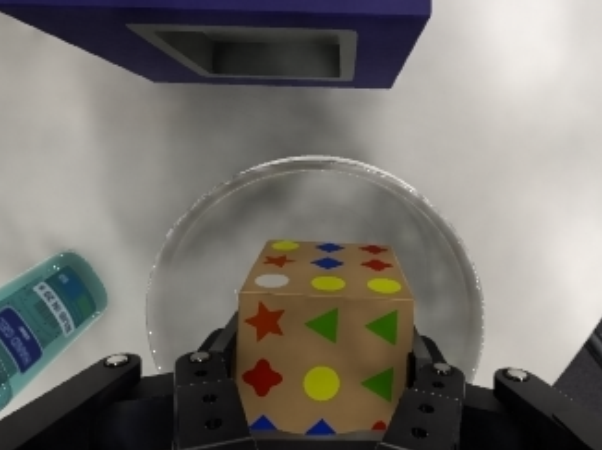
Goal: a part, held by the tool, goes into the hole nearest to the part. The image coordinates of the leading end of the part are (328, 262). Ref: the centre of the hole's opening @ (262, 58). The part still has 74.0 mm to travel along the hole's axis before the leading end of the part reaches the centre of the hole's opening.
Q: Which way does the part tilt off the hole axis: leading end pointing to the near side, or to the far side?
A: near side
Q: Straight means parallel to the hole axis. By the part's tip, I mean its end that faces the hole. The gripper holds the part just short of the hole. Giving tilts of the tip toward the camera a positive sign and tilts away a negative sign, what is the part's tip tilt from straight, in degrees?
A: +7.6°
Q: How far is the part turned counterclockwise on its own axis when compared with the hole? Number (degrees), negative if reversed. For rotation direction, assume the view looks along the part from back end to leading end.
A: -1.7
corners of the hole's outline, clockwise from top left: (148, 30), (339, 35), (341, 78), (210, 74)
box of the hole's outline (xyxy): [148, 30, 341, 78]
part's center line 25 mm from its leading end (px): (325, 328)
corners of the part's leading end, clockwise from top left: (266, 237), (391, 241), (415, 296), (236, 291)
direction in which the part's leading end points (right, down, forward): [0.04, -1.00, -0.08]
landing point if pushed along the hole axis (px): (334, 61)
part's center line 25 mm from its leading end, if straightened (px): (325, 332)
